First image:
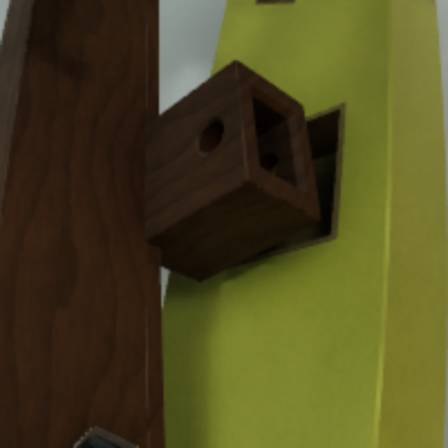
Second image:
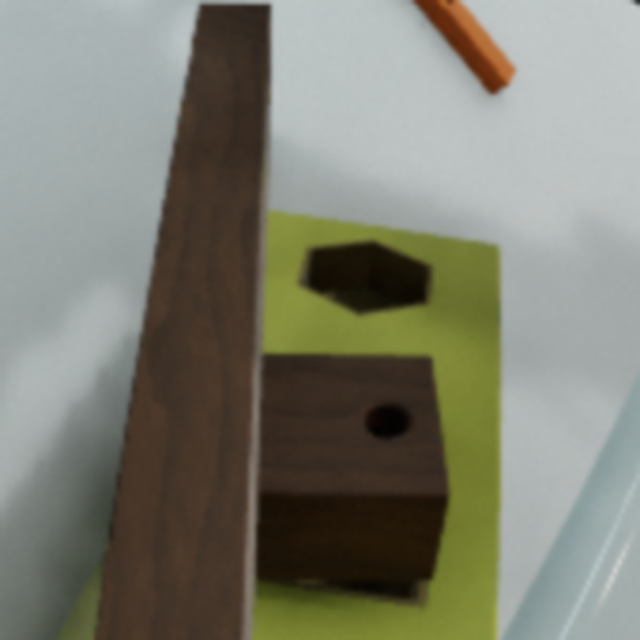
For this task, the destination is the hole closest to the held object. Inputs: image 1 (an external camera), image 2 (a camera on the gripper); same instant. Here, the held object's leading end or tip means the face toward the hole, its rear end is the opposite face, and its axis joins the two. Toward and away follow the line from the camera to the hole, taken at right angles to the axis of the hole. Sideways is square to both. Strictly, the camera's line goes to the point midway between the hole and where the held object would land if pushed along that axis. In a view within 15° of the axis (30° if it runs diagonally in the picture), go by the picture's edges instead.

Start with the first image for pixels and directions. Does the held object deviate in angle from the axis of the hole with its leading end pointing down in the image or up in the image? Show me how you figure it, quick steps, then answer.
Leading end at (252, 194)
50 mm back along its center line: (43, 87)
If it were straight, that would be at (59, 53)
The difference has a component of 36.8 px down in the image
At about 6.04 px/mm, that's 36.8 / 6.04 = 6.1 mm
Its rear end leans asin(6.1 / 50) = 7° that way, so its leading end points up in the image
Answer: Up
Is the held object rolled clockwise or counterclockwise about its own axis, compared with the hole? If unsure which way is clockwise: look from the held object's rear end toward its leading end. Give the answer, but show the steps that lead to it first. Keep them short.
Across its leading end, its midline runs from (198, 225) to (312, 159)
Matched to the hole, that would run from (198, 215) to (313, 171)
So it's rolled about 9° counterclockwise
Answer: Counterclockwise
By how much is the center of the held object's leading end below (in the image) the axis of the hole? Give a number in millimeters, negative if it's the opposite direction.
2.6
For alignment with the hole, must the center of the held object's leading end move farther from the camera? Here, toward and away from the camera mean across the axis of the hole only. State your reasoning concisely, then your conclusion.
The first image: leading end at (252, 194), hole at (268, 190)
The second image: leading end at (324, 508), hole at (317, 514)
Let g be the gap along the axis, d the offset away from the first image's camera, and s the offset downward in the first image
s ≈ 2.6 mm
In the first image it looks 2.1 mm out along the axis: 0.79 g + 0.61 d - 0.01 s = 2.1
In the second image it looks 0.8 mm across the axis (right is positive): -0.7 d - 0.72 s = 0.8
Solving: g = 5.6 mm, d = -3.8 mm
Answer: Yes
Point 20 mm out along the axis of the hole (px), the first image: (204, 141)
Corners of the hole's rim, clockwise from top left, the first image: (219, 157), (340, 108), (330, 235), (197, 271)
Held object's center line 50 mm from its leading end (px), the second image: (339, 249)
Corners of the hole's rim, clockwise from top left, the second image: (231, 437), (430, 469), (417, 601), (190, 562)
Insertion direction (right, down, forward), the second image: [-0.07, 0.83, 0.55]
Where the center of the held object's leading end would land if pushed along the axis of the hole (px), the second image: (320, 534)
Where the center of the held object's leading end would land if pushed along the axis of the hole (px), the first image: (269, 207)
